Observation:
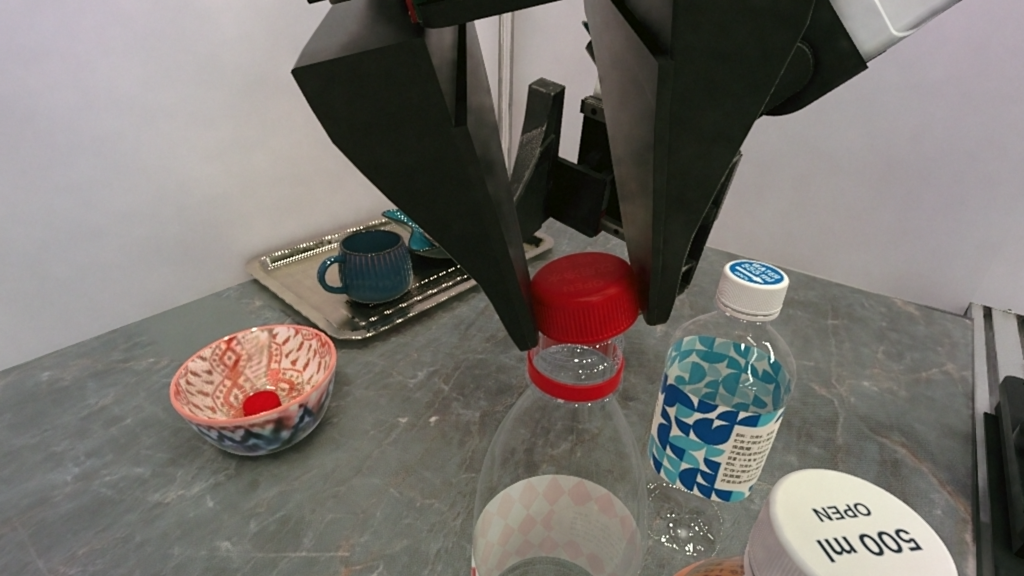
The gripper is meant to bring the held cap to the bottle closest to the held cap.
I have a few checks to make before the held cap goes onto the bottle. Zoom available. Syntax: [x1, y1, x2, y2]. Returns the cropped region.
[470, 220, 680, 430]
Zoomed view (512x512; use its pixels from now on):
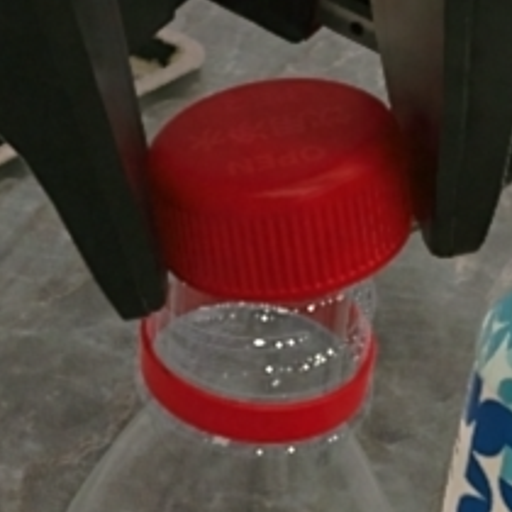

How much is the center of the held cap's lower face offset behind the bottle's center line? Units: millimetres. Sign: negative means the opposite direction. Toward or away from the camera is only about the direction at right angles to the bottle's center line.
-1.2

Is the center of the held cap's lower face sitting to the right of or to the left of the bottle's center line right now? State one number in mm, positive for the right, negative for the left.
+1.8

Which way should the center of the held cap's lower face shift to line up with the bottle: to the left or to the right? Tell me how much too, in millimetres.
Left, 1.8 mm

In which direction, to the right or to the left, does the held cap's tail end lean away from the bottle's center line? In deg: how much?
Left, 13 degrees

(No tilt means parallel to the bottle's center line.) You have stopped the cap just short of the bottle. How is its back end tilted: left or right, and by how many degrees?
Left, 13°
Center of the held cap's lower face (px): [283, 226]
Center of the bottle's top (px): [264, 248]
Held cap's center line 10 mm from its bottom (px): [271, 150]
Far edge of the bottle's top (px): [270, 195]
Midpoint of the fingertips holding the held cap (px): [275, 195]
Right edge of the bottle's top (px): [372, 260]
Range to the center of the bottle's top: 14.0 cm
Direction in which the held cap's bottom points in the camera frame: [0.20, 0.85, 0.48]
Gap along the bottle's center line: 4.1 mm
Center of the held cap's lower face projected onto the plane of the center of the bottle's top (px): [280, 256]
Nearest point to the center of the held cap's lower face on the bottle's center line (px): [267, 219]
